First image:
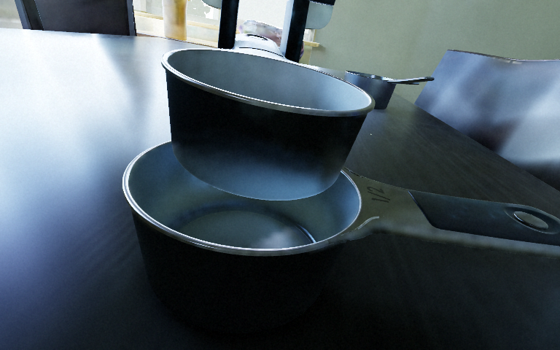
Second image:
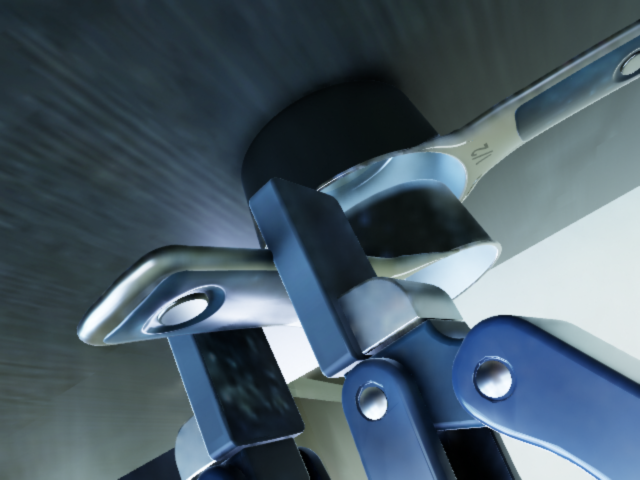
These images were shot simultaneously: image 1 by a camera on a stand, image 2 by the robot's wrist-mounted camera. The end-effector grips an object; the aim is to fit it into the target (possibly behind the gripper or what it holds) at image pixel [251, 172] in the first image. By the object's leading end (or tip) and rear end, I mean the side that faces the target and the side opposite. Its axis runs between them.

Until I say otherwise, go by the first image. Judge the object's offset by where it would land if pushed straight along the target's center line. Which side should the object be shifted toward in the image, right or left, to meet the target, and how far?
Left, 1.5 mm
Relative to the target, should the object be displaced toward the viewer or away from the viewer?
Toward the viewer
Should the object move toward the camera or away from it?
toward
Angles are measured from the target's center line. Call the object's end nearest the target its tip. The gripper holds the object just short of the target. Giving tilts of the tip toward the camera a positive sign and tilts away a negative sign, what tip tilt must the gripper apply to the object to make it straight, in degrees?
+5°
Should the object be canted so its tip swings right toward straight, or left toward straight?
Right
